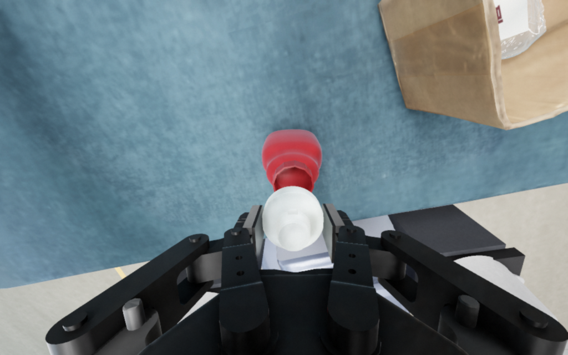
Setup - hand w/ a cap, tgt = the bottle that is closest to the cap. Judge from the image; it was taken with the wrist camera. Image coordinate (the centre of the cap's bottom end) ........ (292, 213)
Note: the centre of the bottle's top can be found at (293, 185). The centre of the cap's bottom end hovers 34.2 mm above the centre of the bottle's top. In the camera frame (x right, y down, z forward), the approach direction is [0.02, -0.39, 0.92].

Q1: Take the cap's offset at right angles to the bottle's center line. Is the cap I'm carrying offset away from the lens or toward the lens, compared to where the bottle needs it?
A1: It's offset away from the lens.
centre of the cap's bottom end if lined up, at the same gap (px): (294, 205)
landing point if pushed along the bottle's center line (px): (291, 192)

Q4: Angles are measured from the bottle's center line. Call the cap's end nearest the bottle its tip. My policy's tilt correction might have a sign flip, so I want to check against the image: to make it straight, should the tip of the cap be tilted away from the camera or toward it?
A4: The tip should be tilted toward the camera.

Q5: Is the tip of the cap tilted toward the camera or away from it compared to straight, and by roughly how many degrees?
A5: Away from the camera, 10°
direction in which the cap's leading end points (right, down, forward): [0.02, -0.23, 0.97]
